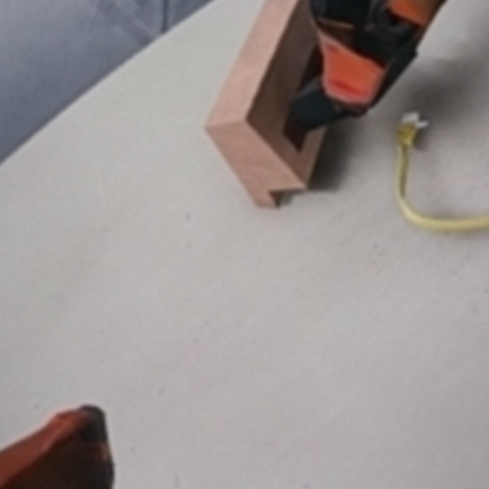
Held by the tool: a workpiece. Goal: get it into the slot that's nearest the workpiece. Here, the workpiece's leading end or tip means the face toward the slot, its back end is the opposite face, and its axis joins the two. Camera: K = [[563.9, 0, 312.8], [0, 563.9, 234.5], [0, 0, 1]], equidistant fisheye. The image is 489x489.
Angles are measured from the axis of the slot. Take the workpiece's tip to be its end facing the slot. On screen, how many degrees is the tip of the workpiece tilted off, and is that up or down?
10°, down
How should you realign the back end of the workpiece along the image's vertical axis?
Tilt it down
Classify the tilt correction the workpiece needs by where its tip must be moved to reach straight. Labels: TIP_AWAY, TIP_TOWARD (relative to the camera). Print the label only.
TIP_TOWARD
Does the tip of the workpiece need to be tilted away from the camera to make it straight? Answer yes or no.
no
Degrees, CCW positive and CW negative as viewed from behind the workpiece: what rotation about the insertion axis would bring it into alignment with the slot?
22°
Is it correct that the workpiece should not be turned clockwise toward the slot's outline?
Yes
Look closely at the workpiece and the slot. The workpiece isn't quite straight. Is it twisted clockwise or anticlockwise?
clockwise
